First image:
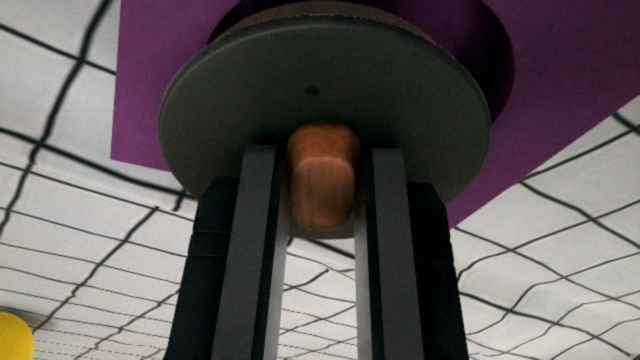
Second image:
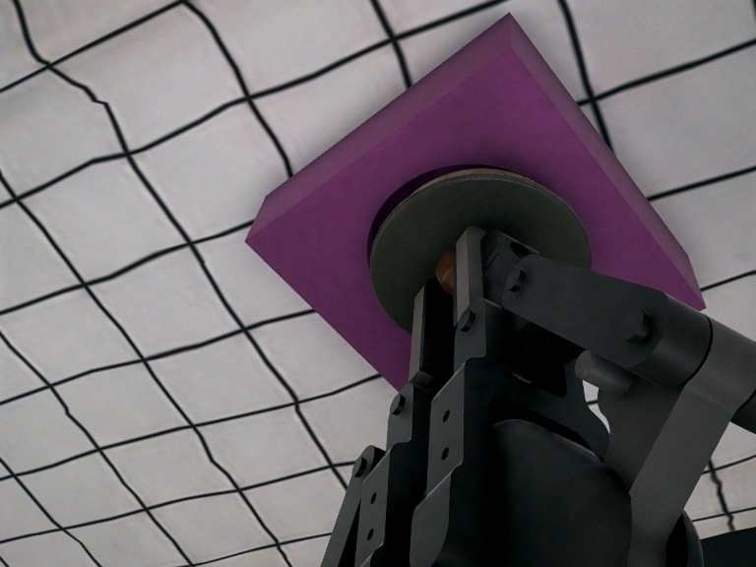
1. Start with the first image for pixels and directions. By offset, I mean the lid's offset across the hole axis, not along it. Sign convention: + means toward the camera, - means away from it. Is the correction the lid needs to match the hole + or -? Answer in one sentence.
The correction is +.
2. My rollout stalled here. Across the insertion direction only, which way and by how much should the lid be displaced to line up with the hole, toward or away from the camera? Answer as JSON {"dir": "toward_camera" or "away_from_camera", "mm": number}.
{"dir": "toward_camera", "mm": 0.9}
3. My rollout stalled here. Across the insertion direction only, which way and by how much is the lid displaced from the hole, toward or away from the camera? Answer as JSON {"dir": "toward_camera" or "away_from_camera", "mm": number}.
{"dir": "away_from_camera", "mm": 0.9}
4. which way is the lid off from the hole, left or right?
left
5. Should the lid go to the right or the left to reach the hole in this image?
The right
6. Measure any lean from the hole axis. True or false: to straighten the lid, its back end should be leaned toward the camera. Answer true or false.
false
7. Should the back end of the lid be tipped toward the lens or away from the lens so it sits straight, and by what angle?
Away from the lens, 4°
